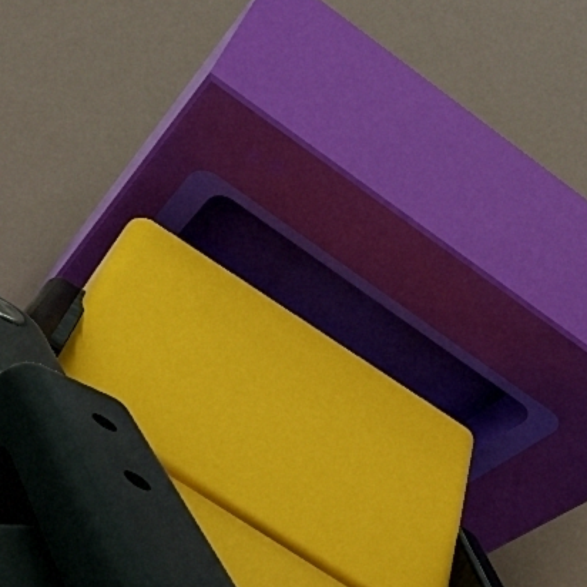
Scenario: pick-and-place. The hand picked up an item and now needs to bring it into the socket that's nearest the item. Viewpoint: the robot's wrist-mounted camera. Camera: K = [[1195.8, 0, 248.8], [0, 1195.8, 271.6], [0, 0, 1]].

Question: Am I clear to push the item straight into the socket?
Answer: No. Swing the item's back end 2° left and 9° away from the camera, pivoting on its leading end. Turn it 2° clockwise, as seen from its back end. Shift the item 7.8 mm right and 3.8 mm away from the camera. Then push it straight in.

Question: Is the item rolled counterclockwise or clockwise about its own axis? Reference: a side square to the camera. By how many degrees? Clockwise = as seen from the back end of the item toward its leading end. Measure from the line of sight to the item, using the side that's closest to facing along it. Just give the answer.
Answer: Clockwise, 16°

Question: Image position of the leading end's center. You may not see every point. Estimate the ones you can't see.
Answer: (260, 383)

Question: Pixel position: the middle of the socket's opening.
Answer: (326, 350)

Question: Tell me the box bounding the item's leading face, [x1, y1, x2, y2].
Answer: [51, 208, 481, 534]

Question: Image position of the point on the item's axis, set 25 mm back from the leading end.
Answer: (218, 497)

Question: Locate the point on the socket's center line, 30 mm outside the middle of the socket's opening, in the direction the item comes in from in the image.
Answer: (271, 491)

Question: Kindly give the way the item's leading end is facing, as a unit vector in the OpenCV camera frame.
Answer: [0.25, -0.56, 0.79]

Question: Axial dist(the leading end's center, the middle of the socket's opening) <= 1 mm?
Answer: No

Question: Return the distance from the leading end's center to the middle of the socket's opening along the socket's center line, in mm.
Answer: 14.8 mm

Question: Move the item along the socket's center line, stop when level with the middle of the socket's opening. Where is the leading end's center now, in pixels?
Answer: (288, 318)
